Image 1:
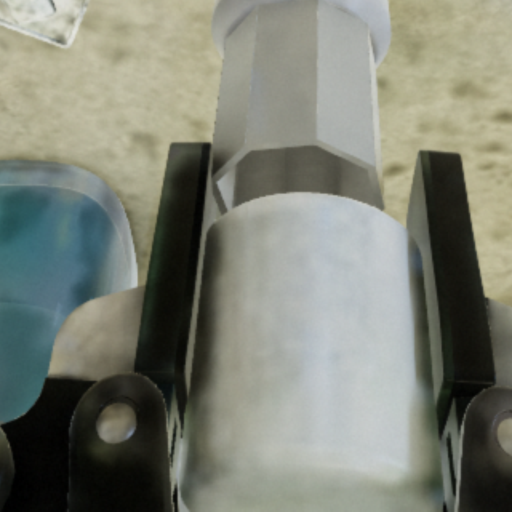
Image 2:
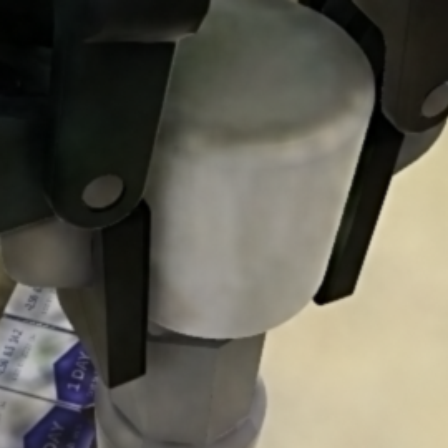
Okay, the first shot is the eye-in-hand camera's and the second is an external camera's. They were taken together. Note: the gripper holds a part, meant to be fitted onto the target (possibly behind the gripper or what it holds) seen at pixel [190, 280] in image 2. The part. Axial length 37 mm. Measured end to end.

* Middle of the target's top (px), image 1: (296, 195)
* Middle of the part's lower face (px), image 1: (310, 249)
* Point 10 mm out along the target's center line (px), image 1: (294, 250)
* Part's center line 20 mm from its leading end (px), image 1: (308, 378)
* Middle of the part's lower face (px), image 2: (216, 259)
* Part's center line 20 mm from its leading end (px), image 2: (226, 164)
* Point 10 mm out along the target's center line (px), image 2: (192, 239)
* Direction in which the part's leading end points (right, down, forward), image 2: [-0.09, 0.52, 0.85]
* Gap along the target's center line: 7.5 mm
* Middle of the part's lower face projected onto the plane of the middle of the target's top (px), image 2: (213, 289)
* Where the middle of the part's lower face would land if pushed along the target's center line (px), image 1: (311, 208)

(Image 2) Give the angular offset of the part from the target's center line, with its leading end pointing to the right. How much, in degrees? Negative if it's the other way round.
0

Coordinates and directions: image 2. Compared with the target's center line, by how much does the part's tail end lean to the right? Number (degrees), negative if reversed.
0

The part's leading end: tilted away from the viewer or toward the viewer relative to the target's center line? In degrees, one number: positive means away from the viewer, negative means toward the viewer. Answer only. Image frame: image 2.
1

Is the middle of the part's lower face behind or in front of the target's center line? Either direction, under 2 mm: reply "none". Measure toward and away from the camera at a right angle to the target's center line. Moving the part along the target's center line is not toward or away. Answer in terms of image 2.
none

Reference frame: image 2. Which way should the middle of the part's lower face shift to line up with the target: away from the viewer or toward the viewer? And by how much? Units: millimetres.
Away, 1.6 mm
